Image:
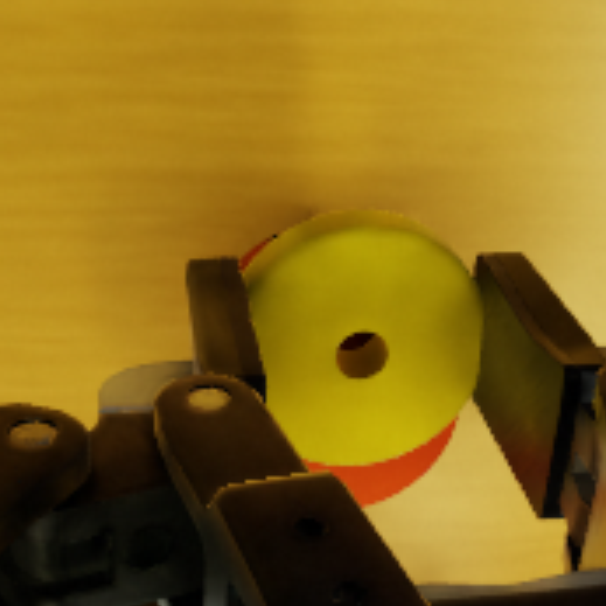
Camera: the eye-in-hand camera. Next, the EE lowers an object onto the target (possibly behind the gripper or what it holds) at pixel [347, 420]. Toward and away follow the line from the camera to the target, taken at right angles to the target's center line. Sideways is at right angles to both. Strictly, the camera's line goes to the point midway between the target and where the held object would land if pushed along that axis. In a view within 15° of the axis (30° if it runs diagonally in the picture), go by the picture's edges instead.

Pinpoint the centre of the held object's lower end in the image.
(350, 327)
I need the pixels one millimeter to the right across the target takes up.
6.4
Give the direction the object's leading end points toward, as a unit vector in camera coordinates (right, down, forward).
[-0.02, -0.39, 0.92]
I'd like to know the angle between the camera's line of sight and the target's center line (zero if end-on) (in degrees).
35.4
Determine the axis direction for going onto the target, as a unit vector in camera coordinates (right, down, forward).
[-0.04, -0.43, 0.90]
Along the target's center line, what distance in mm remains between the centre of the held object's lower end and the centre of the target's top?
4 mm
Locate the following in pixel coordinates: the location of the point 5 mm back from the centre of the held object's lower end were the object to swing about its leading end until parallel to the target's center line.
(357, 344)
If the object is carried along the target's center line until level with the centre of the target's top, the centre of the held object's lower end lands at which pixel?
(345, 315)
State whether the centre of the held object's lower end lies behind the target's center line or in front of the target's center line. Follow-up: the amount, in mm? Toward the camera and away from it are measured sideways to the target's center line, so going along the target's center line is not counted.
18 mm in front
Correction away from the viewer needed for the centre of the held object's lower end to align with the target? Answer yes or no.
Yes
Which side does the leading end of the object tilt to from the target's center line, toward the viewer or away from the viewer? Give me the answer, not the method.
Away
